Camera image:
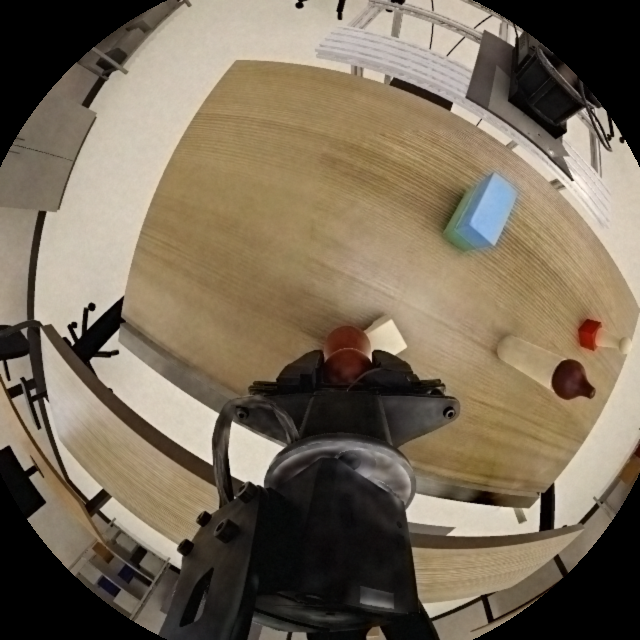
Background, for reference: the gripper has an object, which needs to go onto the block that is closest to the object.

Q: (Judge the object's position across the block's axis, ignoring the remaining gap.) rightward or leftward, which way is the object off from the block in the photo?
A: leftward
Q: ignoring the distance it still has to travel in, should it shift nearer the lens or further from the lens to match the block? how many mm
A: further from the lens, 7.0 mm
